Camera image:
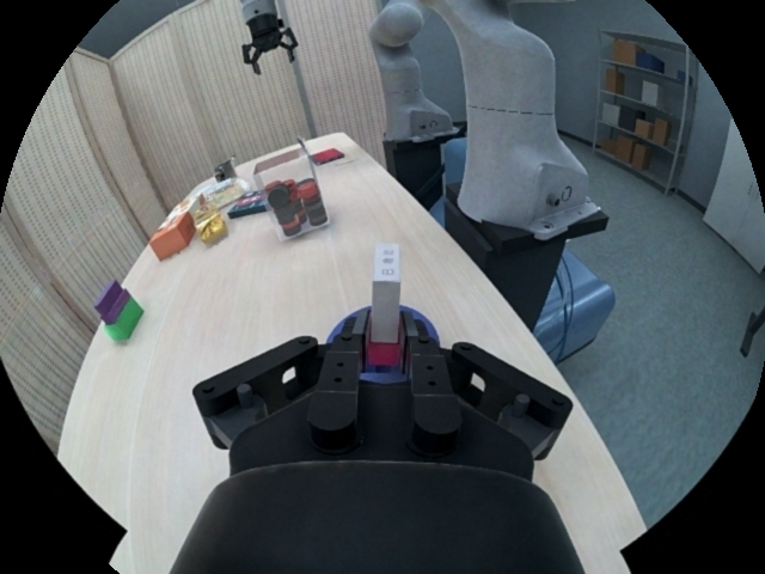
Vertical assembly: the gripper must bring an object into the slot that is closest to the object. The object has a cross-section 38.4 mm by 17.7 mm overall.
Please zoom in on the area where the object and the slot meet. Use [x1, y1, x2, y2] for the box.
[300, 230, 490, 420]
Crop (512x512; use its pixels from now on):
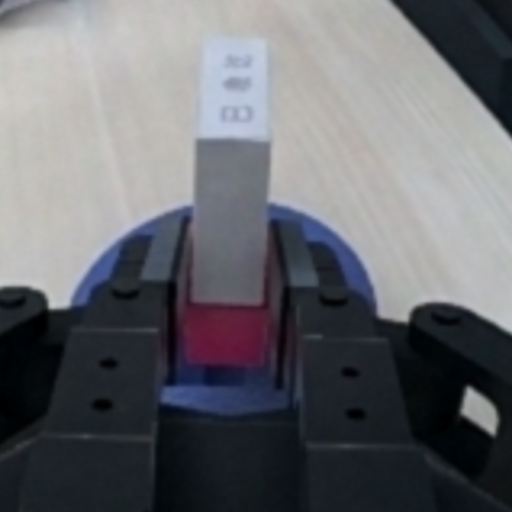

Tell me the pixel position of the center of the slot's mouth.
[214, 318]

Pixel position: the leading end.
[226, 300]

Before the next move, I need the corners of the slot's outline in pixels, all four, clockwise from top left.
[188, 258], [255, 256], [245, 386], [169, 385]

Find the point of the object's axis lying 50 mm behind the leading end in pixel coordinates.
[232, 144]

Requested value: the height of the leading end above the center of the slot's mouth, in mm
7.6 mm

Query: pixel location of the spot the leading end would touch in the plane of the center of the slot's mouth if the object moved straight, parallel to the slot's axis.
[231, 316]

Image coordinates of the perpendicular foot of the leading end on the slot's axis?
[209, 301]

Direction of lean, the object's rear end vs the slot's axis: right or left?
right

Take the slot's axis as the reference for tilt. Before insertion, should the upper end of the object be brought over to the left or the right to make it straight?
left

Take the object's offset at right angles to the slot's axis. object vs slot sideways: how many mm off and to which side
4.2 mm, right

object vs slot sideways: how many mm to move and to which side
4.2 mm, left

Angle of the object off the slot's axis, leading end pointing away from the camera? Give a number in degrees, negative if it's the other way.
-1

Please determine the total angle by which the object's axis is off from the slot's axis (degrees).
11 degrees
